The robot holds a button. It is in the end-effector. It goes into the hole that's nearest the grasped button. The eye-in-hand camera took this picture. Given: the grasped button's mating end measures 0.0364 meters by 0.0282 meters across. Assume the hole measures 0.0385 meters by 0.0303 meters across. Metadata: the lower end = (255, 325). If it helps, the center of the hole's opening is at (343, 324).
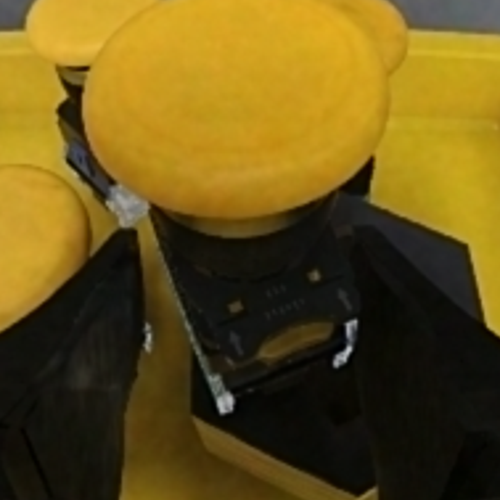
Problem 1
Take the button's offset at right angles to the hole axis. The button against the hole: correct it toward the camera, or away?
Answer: away

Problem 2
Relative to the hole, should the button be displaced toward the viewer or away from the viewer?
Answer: Away from the viewer

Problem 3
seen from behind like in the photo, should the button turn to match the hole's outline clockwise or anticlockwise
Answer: anticlockwise

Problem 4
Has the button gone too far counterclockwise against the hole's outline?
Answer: No

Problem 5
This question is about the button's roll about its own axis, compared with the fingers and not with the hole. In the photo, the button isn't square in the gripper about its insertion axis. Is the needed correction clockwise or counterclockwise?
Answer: Clockwise

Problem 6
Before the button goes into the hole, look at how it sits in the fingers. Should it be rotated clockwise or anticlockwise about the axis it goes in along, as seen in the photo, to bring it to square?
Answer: It should be rotated clockwise.

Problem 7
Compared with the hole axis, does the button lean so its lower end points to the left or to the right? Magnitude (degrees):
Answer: 1.1 degrees right
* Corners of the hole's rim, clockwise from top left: (240, 292), (347, 232), (447, 354), (336, 430)
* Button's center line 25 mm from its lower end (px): (250, 270)
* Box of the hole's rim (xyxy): [240, 232, 447, 430]
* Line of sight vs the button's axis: 23.8 degrees
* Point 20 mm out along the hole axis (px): (354, 283)
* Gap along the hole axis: 0.40 cm
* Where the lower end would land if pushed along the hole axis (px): (255, 332)
